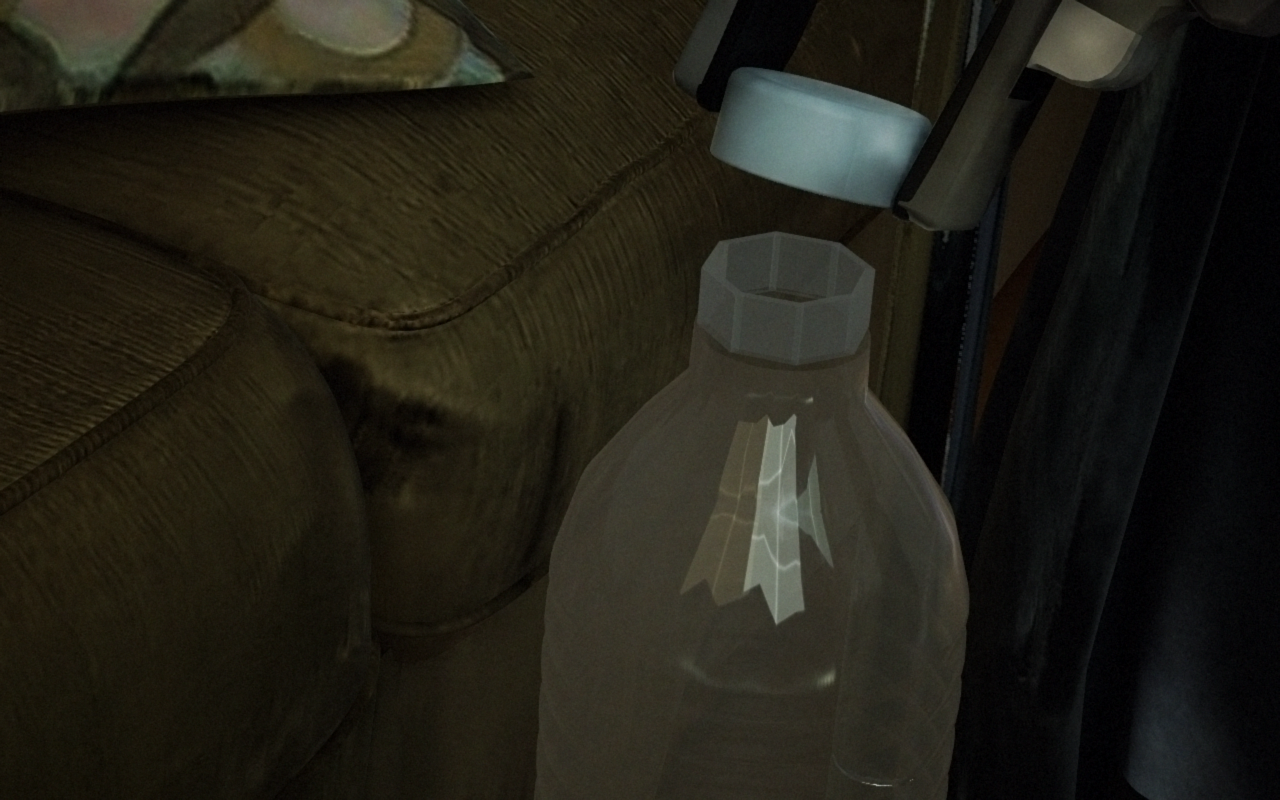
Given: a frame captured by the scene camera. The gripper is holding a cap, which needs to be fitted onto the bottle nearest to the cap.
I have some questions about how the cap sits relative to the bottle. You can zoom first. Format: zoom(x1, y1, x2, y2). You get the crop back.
zoom(590, 0, 990, 400)
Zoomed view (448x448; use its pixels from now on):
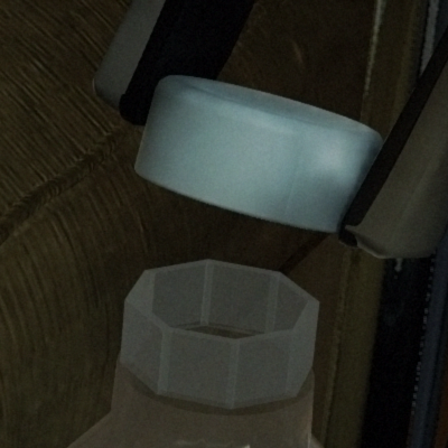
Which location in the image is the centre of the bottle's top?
(222, 299)
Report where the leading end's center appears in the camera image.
(246, 201)
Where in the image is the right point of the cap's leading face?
(360, 231)
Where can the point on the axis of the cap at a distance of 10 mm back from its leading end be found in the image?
(267, 126)
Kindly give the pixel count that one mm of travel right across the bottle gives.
8.0
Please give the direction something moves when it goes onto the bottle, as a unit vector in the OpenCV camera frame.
[-0.07, 0.88, 0.47]
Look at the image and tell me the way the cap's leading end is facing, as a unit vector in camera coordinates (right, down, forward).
[-0.25, 0.95, 0.21]
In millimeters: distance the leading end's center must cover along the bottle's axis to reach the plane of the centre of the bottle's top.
8.6 mm
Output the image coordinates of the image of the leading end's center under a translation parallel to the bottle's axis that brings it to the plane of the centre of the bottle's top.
(240, 262)
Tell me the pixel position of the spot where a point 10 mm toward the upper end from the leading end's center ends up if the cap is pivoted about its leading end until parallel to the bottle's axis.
(254, 129)
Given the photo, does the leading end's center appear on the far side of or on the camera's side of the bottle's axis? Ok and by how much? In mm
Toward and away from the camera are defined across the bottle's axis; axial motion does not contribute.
Far side, 11.7 mm
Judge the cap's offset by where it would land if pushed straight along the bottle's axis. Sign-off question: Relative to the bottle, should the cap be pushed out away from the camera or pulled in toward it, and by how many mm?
In toward the camera, 11.7 mm
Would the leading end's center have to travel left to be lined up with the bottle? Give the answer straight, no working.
Yes
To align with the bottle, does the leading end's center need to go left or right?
Left
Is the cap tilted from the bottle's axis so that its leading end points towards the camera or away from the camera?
Towards
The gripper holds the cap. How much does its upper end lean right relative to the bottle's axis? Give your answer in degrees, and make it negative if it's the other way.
9
